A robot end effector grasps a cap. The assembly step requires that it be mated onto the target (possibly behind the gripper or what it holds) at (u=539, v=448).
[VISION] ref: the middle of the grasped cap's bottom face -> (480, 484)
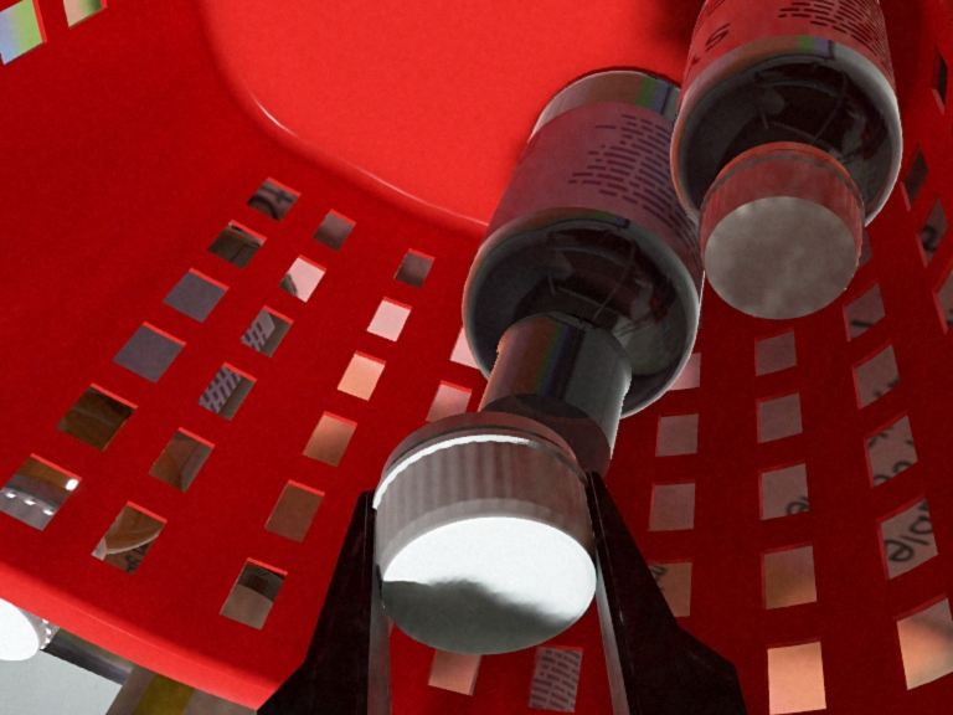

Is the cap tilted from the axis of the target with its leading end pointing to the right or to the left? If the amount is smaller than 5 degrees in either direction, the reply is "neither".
left
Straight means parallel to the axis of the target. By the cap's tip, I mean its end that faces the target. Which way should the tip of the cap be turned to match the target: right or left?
Right
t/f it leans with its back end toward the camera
true
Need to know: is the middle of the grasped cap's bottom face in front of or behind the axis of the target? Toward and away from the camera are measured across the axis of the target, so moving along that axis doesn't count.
in front
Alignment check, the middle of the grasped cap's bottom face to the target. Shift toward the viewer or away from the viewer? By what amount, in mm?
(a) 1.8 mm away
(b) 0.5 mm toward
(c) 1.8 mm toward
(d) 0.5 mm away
a
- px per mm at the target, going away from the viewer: 4.6
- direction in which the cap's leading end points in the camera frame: [-0.06, -0.62, 0.78]
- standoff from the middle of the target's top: 12.2 mm
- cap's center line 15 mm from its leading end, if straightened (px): (452, 566)
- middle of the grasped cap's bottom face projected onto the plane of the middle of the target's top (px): (500, 427)
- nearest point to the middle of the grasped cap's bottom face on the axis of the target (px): (522, 506)
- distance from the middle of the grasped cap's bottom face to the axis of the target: 6.9 mm
